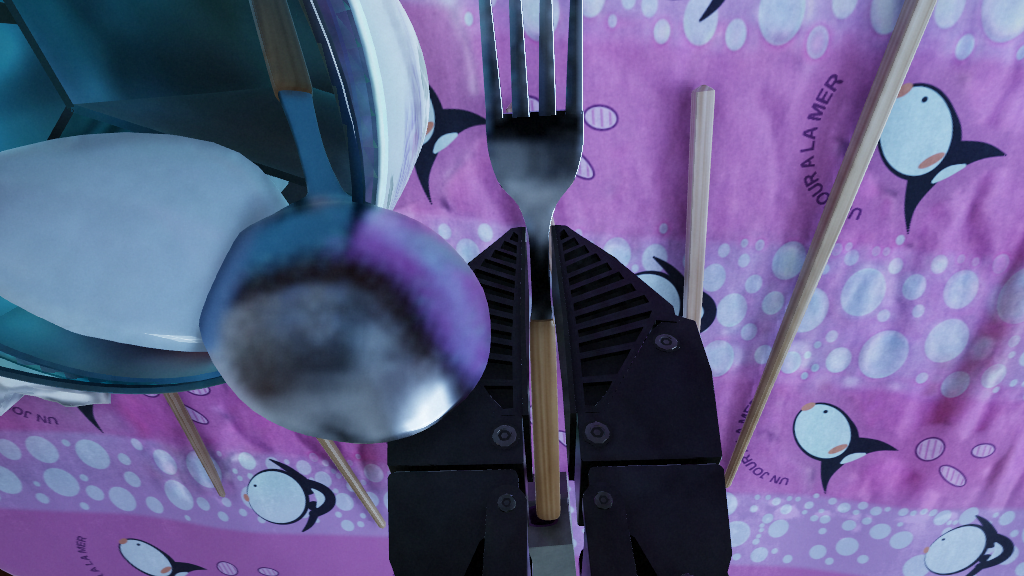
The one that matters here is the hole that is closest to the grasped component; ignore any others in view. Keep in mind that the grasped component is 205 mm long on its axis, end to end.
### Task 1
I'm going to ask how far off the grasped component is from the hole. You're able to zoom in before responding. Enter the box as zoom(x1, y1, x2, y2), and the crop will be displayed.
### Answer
zoom(500, 450, 600, 550)
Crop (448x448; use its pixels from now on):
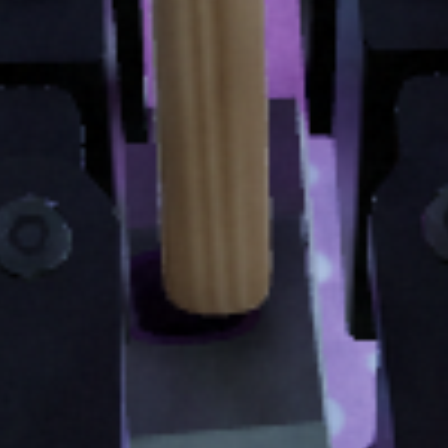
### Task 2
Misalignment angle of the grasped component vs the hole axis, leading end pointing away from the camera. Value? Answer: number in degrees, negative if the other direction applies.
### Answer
-5
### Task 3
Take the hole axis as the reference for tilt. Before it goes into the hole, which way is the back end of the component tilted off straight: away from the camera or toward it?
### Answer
The back end is tilted 5° away from the camera.
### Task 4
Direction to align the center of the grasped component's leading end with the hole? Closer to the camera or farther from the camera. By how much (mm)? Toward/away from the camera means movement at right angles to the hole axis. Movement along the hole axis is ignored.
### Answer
1 mm farther
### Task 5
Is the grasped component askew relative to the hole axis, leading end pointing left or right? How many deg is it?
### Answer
4° left
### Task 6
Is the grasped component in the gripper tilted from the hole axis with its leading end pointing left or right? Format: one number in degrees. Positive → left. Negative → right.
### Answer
4
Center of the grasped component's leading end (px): [217, 292]
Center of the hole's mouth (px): [187, 294]
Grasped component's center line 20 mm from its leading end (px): [212, 164]
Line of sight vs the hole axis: 27°
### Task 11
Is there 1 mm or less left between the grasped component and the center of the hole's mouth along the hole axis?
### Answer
Yes
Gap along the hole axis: 1 mm
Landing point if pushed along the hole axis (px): [217, 295]
